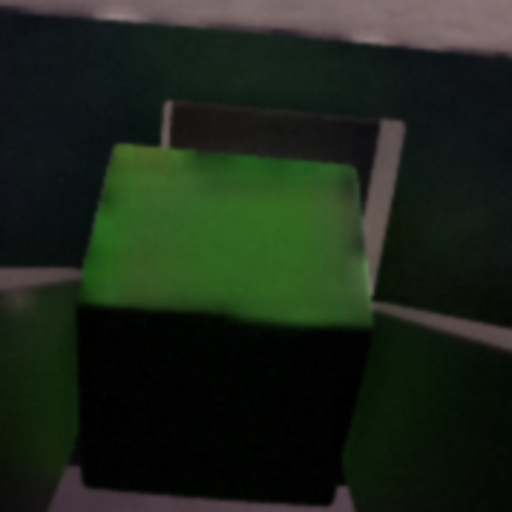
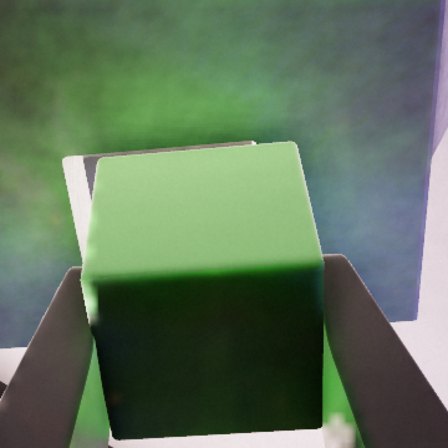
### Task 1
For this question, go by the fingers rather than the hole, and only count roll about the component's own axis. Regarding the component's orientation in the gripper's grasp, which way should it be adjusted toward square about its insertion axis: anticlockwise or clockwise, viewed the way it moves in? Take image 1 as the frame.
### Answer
Clockwise
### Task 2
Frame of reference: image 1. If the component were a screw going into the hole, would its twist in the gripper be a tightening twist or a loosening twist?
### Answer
It would be a loosening twist of 2 degrees.
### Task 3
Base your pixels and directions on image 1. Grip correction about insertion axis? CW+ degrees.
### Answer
+2°
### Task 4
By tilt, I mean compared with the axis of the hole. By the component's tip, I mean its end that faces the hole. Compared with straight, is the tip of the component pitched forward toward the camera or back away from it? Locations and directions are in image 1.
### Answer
The tip is pitched forward toward the camera.
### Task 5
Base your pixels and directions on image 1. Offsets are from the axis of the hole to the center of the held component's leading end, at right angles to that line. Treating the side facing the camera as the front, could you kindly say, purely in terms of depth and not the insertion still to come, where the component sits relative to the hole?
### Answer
Behind it
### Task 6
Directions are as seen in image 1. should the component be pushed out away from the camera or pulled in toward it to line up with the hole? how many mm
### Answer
pulled in toward the camera, 2.3 mm
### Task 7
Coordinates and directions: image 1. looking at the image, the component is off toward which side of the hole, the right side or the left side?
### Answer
the left side
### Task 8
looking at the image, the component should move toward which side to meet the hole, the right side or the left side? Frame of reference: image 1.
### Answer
the right side
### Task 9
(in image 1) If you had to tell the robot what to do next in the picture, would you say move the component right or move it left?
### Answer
I'd say move it right.
